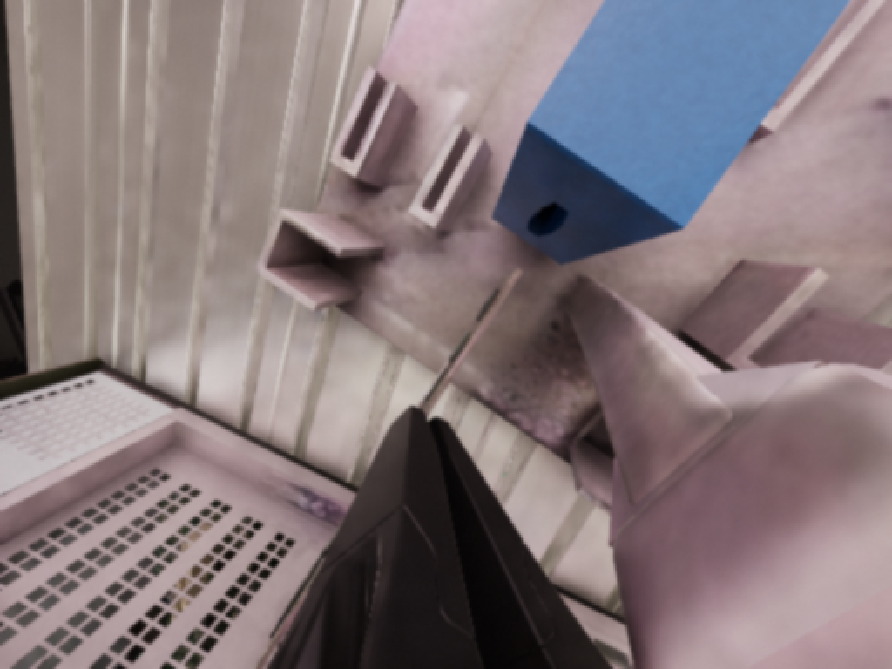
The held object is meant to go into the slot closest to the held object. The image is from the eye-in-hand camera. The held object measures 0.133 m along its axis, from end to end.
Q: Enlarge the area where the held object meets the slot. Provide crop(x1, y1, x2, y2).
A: crop(310, 130, 600, 420)
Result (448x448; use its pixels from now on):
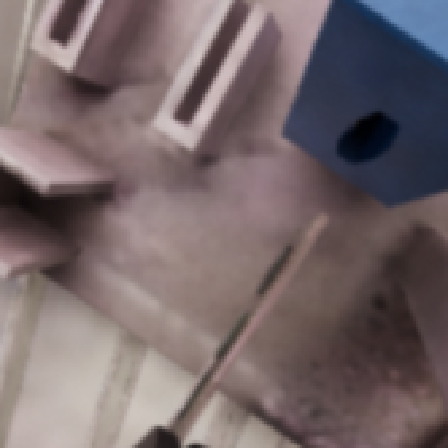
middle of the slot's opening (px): x=363, y=142
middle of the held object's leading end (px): x=309, y=224
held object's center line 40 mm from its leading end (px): x=194, y=401
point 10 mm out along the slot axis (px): x=331, y=189
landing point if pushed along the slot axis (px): x=364, y=143
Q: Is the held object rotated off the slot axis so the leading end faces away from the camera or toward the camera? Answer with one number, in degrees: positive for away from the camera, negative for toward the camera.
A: 3
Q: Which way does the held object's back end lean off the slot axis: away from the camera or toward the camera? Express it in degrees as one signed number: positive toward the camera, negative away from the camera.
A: 3
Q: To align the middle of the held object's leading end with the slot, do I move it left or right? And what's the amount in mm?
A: left, 0.3 mm
